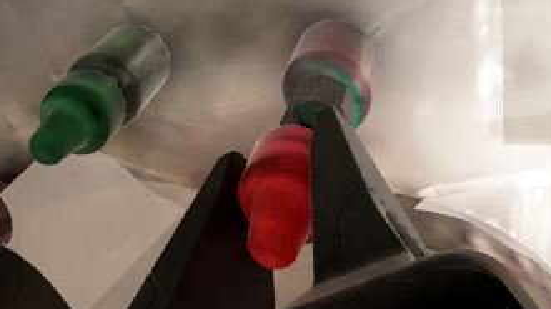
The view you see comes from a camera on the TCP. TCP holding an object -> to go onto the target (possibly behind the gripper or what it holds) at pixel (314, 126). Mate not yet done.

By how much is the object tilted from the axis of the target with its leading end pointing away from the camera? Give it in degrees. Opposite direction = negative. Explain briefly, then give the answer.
Leading end at (299, 166)
30 mm back along its center line: (269, 242)
If it were straight, that would be at (270, 241)
The difference has a component of 1.2 px away from the camera
At about 4.43 px/mm, that's 1.2 / 4.43 = 0.3 mm
Its tail end leans asin(0.3 / 30) = 1° that way, so its leading end points toward the camera
=> -1
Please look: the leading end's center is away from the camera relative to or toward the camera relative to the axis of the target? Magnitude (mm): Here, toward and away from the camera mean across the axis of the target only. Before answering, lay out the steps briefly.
Leading end at (299, 166), target at (314, 126)
Gap along the axis ≈ 17.3 mm
Pushed straight on, it lands at (311, 133)
Its miss has a component of 7.3 px away from the camera
Scale that way ≈ 3.71 px/mm
Offset = 7.3 / 3.71 = 2.0 mm
=> away, 2.0 mm
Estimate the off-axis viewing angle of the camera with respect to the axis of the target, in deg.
27°
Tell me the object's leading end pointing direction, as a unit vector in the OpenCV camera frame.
[0.21, -0.39, 0.90]
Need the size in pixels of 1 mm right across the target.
4.2
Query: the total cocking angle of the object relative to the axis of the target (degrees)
1°
